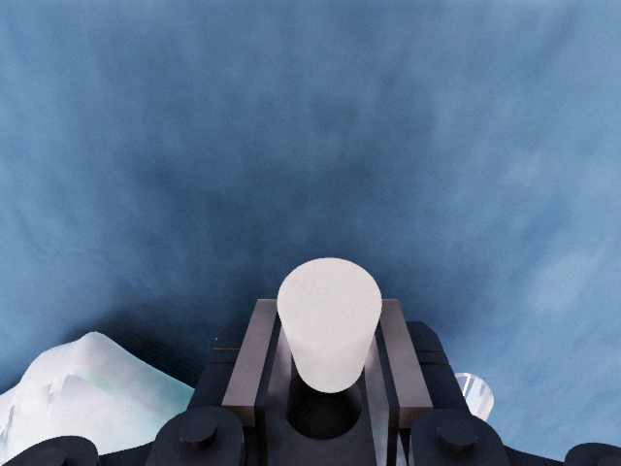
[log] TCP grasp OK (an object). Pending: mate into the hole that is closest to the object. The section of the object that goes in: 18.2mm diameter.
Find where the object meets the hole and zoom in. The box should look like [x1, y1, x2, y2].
[210, 166, 510, 466]
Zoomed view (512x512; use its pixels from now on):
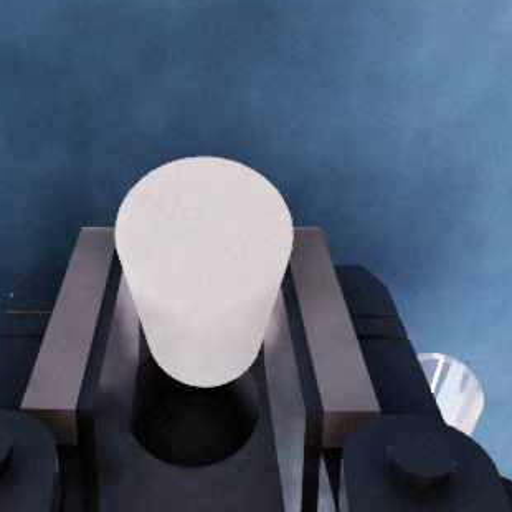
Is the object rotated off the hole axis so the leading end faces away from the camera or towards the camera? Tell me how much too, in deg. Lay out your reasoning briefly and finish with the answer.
Leading end at [204, 331]
20 mm back along its center line: [203, 258]
If it were straight, that would be at [203, 233]
The difference has a component of 23.0 px towards the camera
At about 6.4 px/mm, that's 23.0 / 6.4 = 3.6 mm
Its tail end leans asin(3.6 / 20) = 10° that way, so its leading end points away from the camera
Answer: Away, 10°
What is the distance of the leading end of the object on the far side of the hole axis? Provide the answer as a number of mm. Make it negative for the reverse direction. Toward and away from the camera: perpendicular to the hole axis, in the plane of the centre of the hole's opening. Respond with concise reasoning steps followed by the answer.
Leading end at [204, 331], hole at [192, 400]
Gap along the axis ≈ 20.4 mm
Pushed straight in, it lands at [205, 410]
Its miss has a component of 10.3 px towards the camera
Scale that way ≈ 5.96 px/mm
Offset = 10.3 / 5.96 = 1.7 mm
Answer: -1.7
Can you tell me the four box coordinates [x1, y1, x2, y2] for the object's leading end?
[146, 279, 262, 389]
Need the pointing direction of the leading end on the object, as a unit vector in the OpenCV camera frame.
[0.04, 0.65, 0.76]
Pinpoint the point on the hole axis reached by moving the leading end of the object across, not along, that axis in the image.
[189, 321]
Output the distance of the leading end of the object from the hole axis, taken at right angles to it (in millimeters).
2.7 mm
